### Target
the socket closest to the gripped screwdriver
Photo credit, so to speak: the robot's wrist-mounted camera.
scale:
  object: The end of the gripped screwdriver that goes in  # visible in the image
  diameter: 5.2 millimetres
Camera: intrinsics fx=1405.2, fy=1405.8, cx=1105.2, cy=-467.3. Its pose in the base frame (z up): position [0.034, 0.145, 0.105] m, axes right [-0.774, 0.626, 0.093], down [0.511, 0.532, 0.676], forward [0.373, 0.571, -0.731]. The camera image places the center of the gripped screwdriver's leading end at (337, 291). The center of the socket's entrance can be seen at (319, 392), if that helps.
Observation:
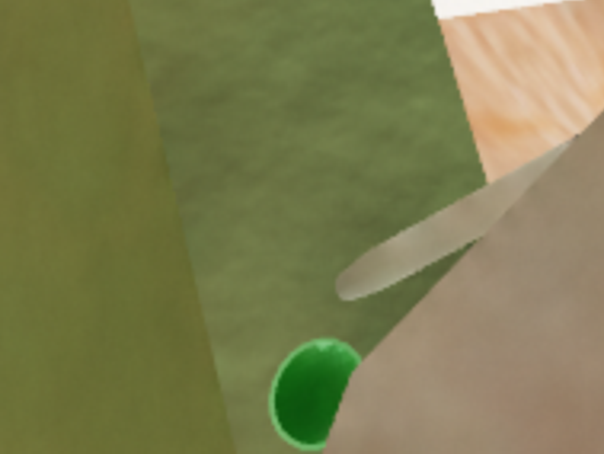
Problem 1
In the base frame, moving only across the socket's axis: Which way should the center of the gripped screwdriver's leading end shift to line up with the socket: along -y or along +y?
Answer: +y
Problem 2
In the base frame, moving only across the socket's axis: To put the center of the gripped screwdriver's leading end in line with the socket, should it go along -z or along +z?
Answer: +z
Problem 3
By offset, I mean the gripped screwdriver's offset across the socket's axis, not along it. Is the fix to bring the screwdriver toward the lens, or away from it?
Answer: Toward the lens, 1.5 mm.
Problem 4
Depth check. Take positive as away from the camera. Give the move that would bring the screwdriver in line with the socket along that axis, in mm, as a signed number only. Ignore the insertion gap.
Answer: -1.5
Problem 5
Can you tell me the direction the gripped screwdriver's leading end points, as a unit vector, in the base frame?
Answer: [1.00, -0.02, 0.02]
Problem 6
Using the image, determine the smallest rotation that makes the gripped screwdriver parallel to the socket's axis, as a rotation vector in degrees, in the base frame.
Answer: [0, 1, 1]
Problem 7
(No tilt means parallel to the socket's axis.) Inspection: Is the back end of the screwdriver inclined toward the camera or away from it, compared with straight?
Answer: The back end is inclined 2° away from the camera.
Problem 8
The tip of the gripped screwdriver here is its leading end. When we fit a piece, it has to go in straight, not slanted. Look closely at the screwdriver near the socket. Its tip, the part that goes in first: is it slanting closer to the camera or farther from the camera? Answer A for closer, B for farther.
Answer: A
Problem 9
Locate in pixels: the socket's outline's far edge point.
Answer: (360, 370)
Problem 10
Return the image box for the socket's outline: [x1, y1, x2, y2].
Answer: [274, 343, 362, 444]
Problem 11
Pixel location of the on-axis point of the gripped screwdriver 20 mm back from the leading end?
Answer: (500, 201)
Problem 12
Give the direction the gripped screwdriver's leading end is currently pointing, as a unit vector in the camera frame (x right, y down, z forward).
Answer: [-0.79, 0.51, 0.34]
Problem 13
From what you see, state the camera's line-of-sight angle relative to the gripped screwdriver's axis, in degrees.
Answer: 34°
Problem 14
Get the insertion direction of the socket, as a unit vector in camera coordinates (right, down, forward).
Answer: [-0.77, 0.51, 0.37]
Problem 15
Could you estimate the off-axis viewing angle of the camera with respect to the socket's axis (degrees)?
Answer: 31°
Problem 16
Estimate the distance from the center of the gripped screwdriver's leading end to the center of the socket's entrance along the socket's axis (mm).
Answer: 3.3 mm
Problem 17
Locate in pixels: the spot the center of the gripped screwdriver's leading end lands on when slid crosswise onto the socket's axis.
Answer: (344, 380)
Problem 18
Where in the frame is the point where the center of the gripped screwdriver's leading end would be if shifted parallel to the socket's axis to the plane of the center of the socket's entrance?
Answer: (313, 304)
